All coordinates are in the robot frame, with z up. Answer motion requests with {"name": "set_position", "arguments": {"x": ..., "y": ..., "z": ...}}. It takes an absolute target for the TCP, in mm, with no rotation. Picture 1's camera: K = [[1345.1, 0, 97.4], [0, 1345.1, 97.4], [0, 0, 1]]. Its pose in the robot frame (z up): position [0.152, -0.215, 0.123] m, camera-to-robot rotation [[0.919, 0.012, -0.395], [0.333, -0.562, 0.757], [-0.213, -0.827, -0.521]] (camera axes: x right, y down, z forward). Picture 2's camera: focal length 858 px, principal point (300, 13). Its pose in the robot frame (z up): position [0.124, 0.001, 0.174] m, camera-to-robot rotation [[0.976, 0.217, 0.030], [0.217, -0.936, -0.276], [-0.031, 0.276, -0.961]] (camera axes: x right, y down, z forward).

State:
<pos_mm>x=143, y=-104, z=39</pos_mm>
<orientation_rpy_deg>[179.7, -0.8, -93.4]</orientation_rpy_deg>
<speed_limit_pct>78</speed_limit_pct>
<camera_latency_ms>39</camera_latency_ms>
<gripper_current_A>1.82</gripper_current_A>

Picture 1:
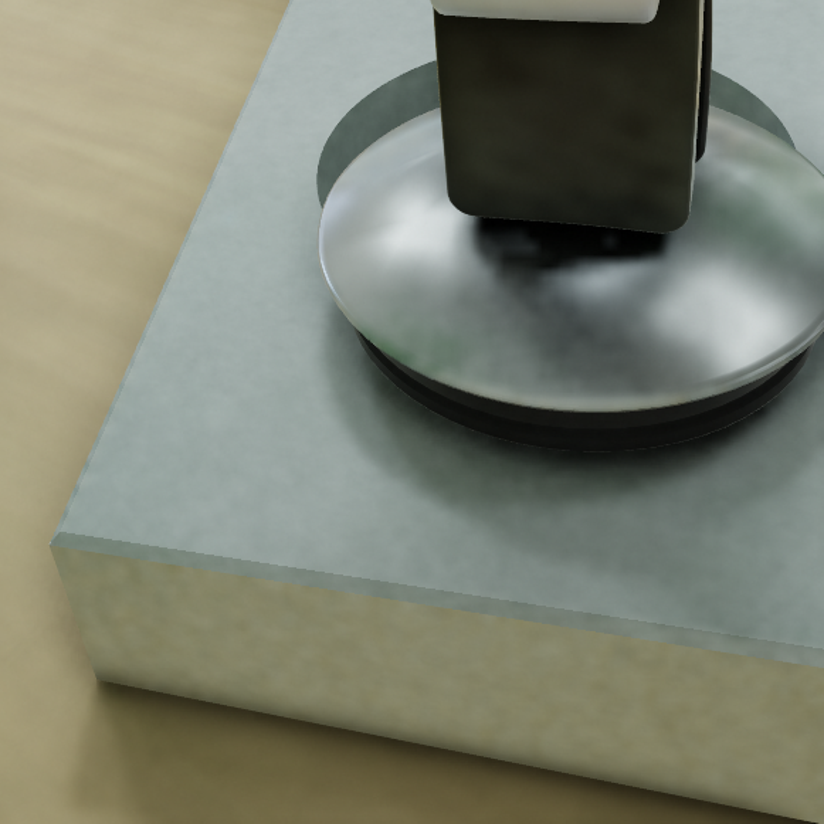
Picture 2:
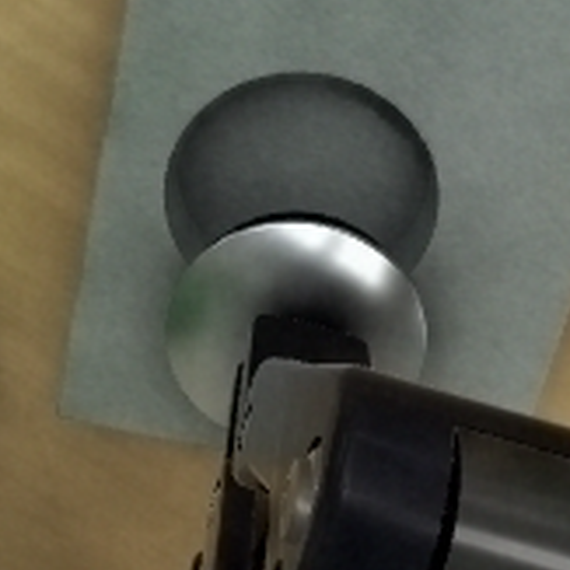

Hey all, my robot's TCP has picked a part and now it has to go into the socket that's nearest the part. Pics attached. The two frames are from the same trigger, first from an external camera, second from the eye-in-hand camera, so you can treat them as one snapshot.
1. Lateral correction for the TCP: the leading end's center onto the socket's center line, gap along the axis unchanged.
{"name": "set_position", "arguments": {"x": 139, "y": -80, "z": 39}}
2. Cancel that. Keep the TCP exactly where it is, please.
{"name": "set_position", "arguments": {"x": 143, "y": -104, "z": 39}}
